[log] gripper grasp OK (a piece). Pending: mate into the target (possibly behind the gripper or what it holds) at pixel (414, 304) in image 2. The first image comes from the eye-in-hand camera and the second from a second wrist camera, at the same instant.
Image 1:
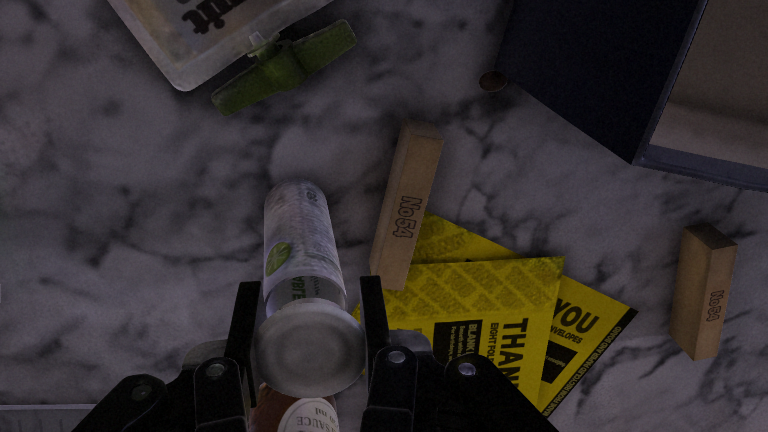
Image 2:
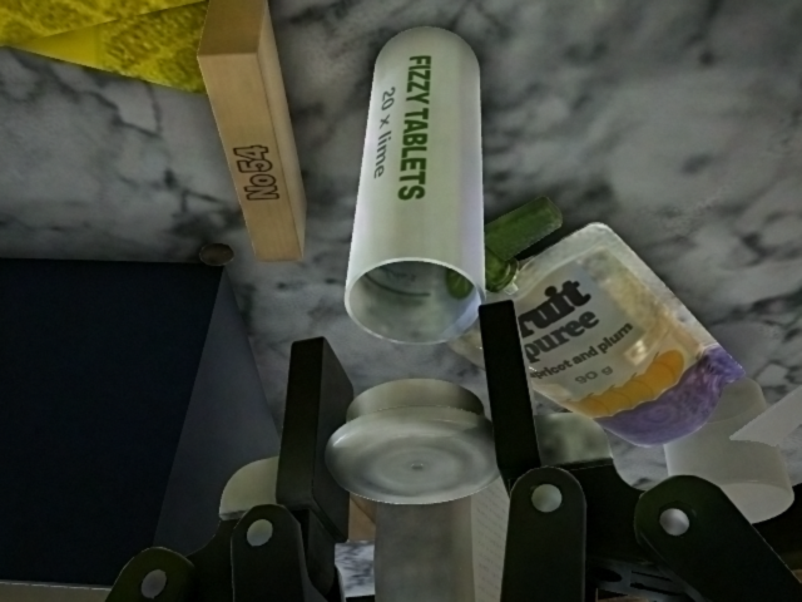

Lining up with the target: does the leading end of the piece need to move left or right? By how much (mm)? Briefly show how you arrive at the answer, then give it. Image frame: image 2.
Leading end at (415, 416), target at (414, 304)
Gap along the axis ≈ 22.9 mm
Pushed straight in, it lands at (419, 323)
Its miss has a component of 5.5 px right
Scale that way ≈ 4.67 px/mm
Offset = 5.5 / 4.67 = 1.2 mm
Final answer: Left, 1.2 mm
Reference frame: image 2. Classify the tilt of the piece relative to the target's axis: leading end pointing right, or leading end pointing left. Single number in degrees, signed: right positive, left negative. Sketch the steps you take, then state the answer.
Leading end at (415, 416)
10 mm back along its center line: (417, 462)
If it were straight, that would be at (413, 462)
The difference has a component of 3.8 px right
At about 5.26 px/mm, that's 3.8 / 5.26 = 0.7 mm
Its rear end leans asin(0.7 / 10) = 4° that way, so its leading end points left
Final answer: -4
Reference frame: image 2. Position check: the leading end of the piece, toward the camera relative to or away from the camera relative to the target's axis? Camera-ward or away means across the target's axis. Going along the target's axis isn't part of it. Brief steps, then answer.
Image 2: leading end at (415, 416), target at (414, 304)
Image 1: leading end at (311, 333), target at (306, 308)
Let g be the gap along the axis, d the offset away from image 2's camera, and s the offset to the right in image 2
s ≈ 1.2 mm
In image 2 it looks 22.3 mm out along the axis: 0.79 g + 0.62 d = 22.3
In image 1 it looks 7.9 mm out along the axis: 0.59 g - 0.78 d - 0.23 s = 7.9
Solving: g = 22.9 mm, d = 6.8 mm
Final answer: Away
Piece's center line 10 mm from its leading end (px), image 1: (310, 354)
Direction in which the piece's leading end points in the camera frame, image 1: [-0.09, -0.46, 0.88]
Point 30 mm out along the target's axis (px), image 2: (408, 431)
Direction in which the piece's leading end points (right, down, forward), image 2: [-0.02, -0.77, 0.63]
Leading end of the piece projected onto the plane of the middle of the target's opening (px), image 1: (306, 292)
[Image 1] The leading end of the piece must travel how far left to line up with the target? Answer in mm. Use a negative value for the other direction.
+0.9
